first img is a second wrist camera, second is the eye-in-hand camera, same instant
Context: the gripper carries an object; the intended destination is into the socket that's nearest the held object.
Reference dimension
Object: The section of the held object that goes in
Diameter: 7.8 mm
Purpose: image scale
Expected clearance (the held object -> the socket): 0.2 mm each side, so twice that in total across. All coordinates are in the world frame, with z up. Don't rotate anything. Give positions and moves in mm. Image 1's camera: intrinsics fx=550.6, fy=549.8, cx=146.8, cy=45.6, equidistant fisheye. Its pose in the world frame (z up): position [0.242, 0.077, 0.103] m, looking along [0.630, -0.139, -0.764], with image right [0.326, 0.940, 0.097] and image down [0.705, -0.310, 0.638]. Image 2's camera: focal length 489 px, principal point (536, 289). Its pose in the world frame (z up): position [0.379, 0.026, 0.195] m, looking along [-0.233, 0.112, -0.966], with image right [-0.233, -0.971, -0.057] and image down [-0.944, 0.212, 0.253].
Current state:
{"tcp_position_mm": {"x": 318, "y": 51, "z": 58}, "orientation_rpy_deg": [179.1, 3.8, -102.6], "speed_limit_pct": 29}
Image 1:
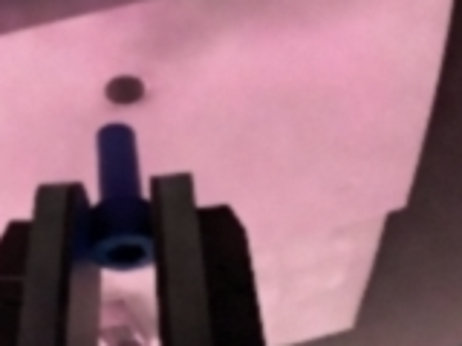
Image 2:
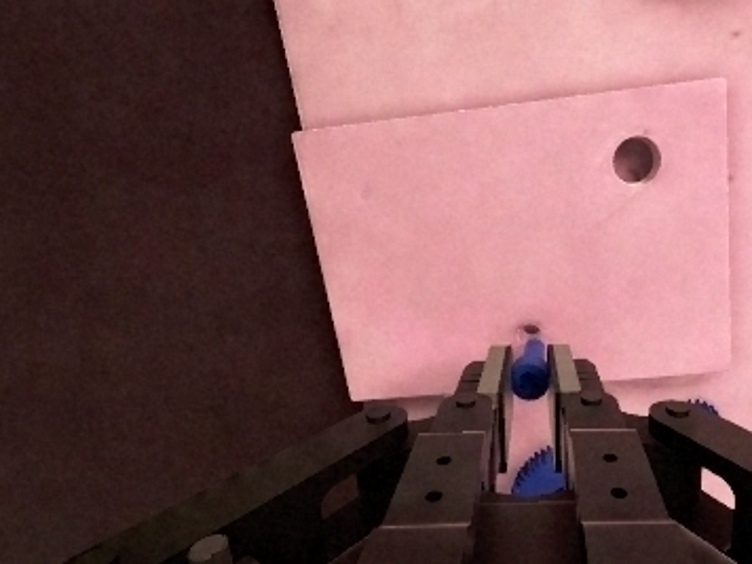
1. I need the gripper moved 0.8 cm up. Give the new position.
{"x": 318, "y": 51, "z": 66}
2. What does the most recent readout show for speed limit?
29%
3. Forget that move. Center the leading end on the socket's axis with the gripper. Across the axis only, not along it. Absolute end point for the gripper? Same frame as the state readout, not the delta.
{"x": 319, "y": 53, "z": 58}
